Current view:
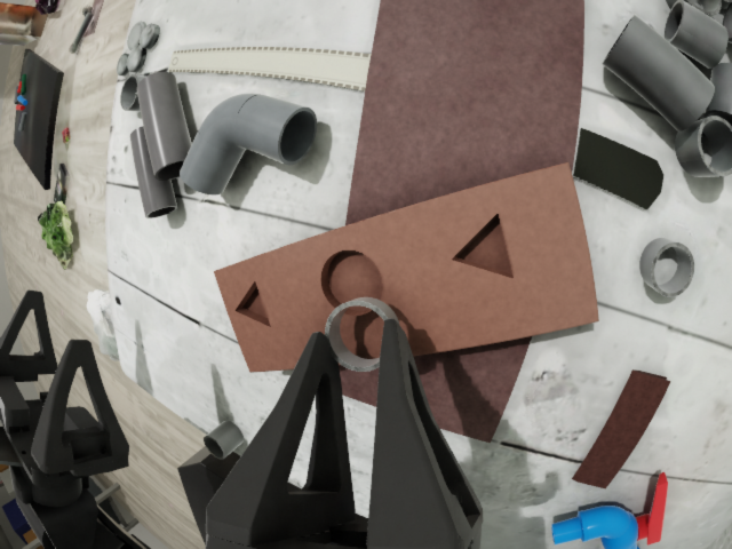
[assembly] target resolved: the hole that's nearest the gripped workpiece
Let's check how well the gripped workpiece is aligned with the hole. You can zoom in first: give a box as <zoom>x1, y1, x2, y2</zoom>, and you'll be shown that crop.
<zoom>250, 190, 480, 420</zoom>
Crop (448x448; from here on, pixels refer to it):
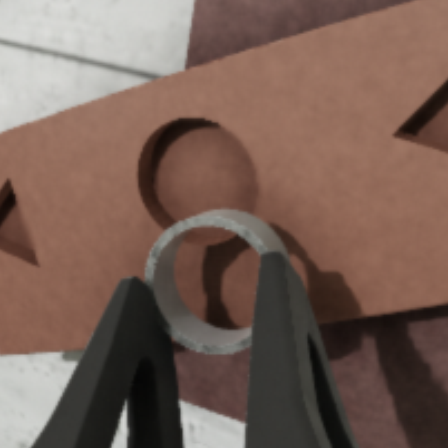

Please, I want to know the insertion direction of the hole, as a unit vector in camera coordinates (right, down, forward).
[0.37, -0.23, 0.90]

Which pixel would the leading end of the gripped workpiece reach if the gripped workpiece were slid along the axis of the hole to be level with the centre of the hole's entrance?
[246, 256]

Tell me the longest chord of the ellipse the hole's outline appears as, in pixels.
132

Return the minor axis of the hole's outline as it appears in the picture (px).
115

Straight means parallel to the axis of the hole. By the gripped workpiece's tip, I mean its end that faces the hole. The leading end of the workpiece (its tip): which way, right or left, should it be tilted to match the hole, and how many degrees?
Right, 3°

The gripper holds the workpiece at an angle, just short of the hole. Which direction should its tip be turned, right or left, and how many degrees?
Right, 3 degrees

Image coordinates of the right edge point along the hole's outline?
[257, 189]

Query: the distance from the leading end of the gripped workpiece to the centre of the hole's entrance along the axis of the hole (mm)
11.2

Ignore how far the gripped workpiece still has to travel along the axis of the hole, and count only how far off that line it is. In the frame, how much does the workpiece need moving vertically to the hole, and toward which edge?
15.5 mm, toward the top edge

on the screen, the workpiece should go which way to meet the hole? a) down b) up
b

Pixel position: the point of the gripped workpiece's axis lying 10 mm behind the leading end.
[211, 285]

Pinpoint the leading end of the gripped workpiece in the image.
[227, 274]

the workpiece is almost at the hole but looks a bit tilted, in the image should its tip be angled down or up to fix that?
its tip should be angled up.

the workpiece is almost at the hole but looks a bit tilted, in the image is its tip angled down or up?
its tip is angled down.

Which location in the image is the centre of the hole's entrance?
[195, 182]

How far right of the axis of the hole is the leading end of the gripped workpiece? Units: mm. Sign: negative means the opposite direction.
12.1

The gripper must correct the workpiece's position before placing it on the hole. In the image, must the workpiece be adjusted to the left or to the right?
To the left

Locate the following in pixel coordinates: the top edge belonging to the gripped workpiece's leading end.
[231, 209]

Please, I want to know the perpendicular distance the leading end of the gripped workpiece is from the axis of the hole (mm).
19.7

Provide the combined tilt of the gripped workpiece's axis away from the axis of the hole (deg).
10
